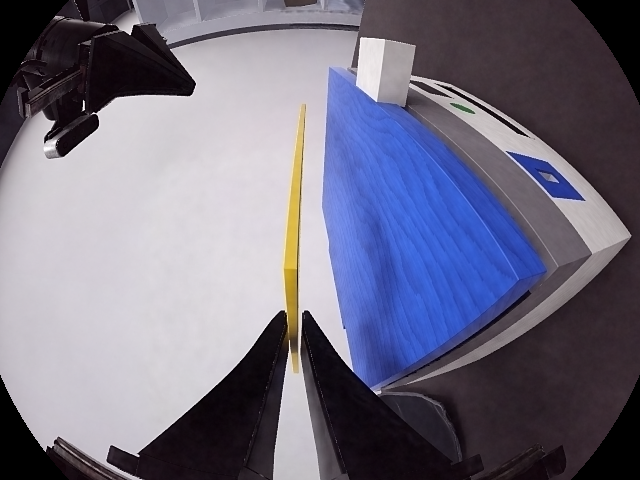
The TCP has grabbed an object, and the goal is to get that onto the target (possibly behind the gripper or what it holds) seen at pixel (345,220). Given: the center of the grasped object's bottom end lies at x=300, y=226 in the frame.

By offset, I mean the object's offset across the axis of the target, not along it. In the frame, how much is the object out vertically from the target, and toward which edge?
1.7 mm, toward the bottom edge
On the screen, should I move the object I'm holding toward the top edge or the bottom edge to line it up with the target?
top
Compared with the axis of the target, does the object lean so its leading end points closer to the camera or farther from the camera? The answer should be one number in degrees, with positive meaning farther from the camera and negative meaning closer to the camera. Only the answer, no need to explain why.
-1.9
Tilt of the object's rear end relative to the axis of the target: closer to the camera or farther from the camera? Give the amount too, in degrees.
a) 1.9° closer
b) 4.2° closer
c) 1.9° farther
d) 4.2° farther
c
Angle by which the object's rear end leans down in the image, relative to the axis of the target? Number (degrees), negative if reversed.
-5.4
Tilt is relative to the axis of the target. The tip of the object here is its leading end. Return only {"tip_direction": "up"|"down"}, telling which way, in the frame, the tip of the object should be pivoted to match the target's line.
{"tip_direction": "up"}
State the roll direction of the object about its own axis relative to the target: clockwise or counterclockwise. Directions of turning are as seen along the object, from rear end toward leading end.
Counterclockwise
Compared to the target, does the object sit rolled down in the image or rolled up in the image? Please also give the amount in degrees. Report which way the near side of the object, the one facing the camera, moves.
Up, 2.1°
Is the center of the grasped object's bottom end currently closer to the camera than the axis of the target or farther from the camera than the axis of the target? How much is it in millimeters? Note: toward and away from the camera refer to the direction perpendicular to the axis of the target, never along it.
Can't tell exactly from this view: somewhere between 3.0 mm closer and 9.0 mm farther. I'd look again from closer, or from another side.
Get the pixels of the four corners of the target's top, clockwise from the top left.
x=328, y=65, x=521, y=280, x=355, y=396, x=321, y=213
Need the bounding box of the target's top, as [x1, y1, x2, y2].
[321, 65, 521, 396]
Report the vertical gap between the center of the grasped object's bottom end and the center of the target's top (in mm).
26.8 mm
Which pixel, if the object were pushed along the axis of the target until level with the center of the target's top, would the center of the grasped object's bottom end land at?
x=346, y=223
